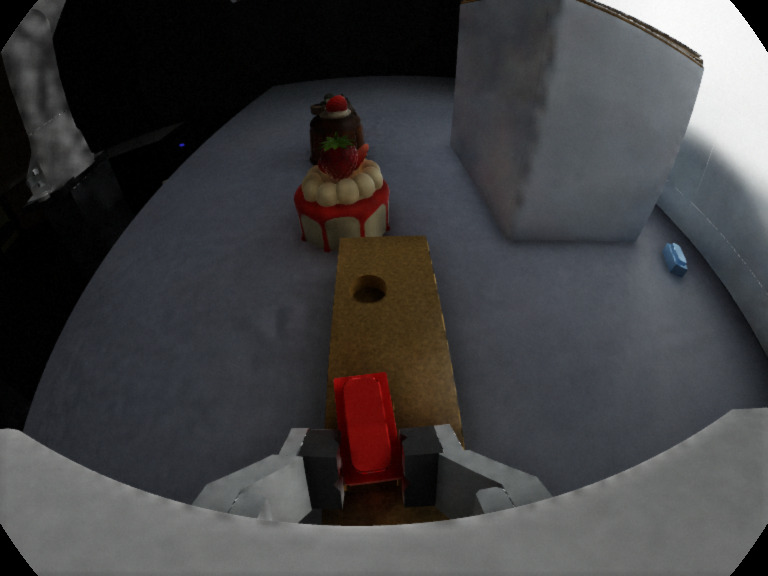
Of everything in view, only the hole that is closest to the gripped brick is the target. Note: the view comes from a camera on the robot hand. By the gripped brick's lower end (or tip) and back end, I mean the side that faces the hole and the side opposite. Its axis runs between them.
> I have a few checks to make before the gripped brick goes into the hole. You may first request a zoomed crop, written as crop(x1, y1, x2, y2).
crop(260, 300, 460, 500)
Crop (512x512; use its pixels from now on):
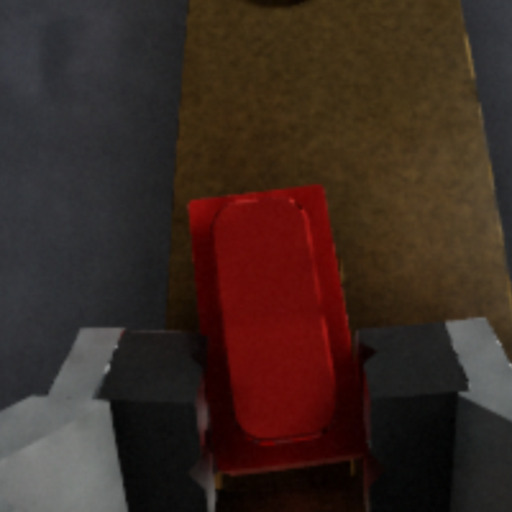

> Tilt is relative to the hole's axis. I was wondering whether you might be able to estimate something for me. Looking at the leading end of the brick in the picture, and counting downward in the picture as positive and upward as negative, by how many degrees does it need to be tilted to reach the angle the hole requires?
+4°

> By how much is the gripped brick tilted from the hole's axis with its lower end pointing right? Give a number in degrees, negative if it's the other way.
-1

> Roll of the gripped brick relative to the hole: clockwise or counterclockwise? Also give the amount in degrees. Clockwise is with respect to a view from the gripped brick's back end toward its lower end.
Counterclockwise, 7°

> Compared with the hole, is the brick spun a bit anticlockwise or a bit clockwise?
anticlockwise

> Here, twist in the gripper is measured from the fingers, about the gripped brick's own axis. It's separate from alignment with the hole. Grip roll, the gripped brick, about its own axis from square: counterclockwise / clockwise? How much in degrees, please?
Counterclockwise, 6°

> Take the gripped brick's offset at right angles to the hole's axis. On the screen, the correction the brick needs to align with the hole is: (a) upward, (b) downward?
(b) downward

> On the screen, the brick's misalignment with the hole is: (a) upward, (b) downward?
(a) upward
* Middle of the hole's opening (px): (281, 368)
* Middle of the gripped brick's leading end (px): (277, 340)
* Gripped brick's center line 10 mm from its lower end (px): (273, 322)
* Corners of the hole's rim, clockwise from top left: (216, 256), (342, 253), (354, 487), (213, 490)
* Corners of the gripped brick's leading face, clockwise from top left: (197, 228), (323, 212), (366, 457), (226, 476)
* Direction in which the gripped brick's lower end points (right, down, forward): [0.00, 0.62, 0.79]

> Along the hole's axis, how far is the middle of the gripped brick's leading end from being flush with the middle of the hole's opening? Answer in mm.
Unclear from nearly end-on: about 5 to 17 mm. A look from the side would settle it.
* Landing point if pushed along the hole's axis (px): (281, 362)
